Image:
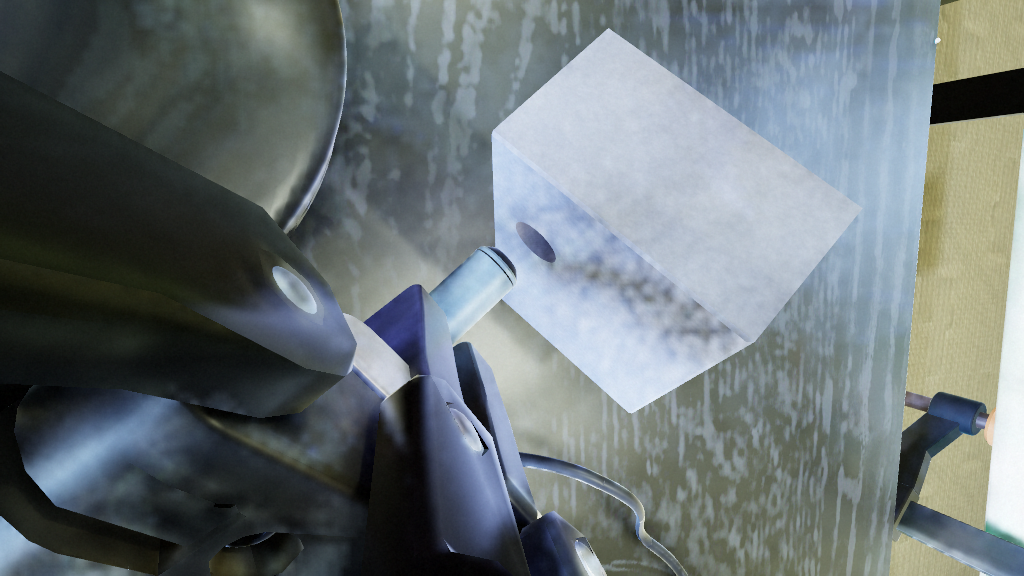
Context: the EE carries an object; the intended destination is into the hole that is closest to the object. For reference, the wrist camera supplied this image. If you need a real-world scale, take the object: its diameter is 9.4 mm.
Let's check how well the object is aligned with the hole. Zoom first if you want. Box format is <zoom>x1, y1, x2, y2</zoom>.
<zoom>420, 180, 600, 360</zoom>
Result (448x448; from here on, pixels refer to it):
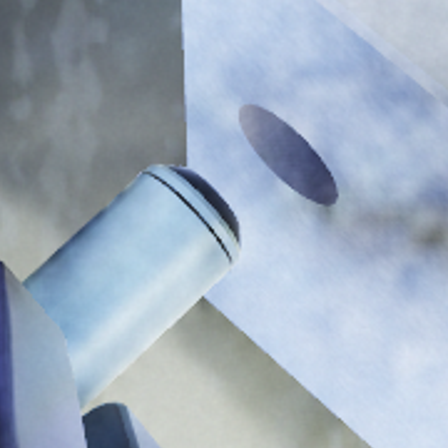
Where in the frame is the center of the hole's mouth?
(287, 155)
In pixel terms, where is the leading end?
(214, 194)
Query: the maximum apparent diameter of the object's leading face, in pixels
118 px
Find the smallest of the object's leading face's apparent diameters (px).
28 px
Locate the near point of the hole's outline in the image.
(305, 139)
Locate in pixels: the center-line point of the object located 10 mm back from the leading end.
(111, 290)
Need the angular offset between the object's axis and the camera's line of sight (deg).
76 degrees
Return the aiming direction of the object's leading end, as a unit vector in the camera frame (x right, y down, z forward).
[0.71, -0.67, 0.21]
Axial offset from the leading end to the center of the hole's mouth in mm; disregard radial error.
7.5 mm
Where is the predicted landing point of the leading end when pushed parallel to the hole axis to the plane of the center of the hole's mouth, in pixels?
(285, 125)
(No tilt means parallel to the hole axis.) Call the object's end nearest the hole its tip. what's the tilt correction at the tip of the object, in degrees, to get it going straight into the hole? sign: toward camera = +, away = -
-3°
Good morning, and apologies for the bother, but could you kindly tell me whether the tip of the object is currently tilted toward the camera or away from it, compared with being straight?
Toward
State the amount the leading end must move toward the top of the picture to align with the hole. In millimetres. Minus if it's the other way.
-1.7
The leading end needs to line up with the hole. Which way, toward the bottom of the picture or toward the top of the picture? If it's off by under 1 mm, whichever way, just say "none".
Down
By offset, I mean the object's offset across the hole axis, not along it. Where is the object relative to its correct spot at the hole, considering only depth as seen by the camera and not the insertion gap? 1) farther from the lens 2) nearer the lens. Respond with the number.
2
